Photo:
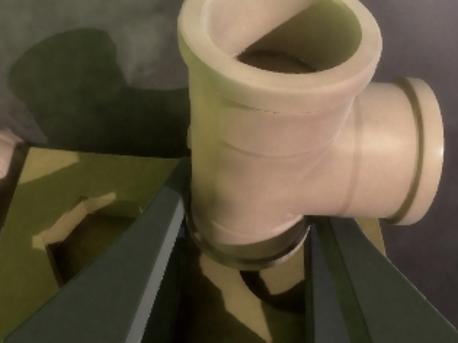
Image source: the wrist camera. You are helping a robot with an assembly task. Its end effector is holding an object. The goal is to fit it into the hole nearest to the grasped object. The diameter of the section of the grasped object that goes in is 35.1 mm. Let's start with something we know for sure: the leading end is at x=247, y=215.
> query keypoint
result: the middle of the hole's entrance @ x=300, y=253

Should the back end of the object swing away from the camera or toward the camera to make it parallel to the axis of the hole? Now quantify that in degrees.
Toward, 0.4°

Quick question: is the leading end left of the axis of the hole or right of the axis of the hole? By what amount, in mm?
Left, 18.5 mm

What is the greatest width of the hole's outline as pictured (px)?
126 px

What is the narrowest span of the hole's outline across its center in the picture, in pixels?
112 px

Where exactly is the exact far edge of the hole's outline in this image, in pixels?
x=314, y=202

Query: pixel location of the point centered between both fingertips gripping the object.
x=250, y=175

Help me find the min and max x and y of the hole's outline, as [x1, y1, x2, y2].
[236, 200, 361, 313]

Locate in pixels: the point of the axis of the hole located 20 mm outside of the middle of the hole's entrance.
x=313, y=226

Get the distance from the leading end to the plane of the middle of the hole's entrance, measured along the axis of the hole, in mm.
16.5 mm
